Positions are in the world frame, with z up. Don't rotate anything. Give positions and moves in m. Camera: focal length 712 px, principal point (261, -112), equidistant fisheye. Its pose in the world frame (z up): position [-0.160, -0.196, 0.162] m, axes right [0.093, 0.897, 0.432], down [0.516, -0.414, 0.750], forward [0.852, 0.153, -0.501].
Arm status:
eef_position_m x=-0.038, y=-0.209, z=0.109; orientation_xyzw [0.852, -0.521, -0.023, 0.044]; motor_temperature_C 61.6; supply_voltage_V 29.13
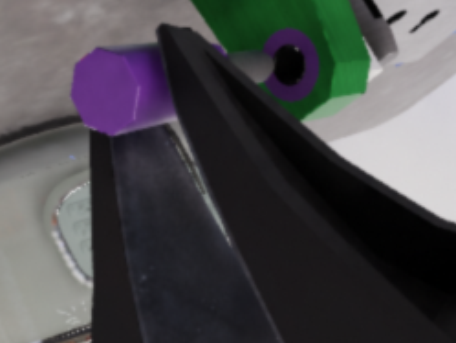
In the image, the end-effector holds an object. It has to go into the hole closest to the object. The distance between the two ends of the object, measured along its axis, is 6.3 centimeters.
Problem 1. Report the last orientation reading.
[0.852, -0.521, -0.023, 0.044]
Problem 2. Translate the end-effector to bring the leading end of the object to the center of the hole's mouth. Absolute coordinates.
x=-0.037, y=-0.203, z=0.112
